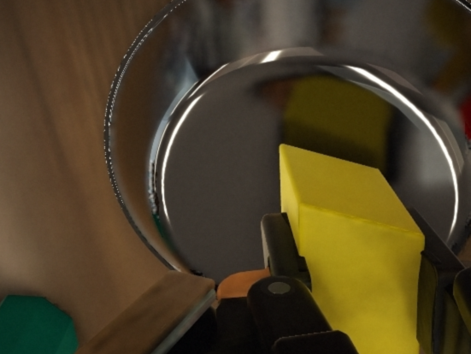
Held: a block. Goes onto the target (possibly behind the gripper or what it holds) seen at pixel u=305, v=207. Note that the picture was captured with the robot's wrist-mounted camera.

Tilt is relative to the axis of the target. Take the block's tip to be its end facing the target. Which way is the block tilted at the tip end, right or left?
Left

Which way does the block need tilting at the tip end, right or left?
Right

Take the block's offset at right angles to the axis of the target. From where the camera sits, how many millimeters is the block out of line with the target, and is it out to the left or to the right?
7 mm, to the right

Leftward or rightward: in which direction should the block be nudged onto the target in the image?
Leftward

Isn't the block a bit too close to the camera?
Yes

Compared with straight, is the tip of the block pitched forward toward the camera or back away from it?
The tip is pitched back away from the camera.

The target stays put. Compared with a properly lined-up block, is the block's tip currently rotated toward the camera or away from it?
The tip is rotated 11° away from the camera.

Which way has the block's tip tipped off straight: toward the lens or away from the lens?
Away from the lens, by 11°.
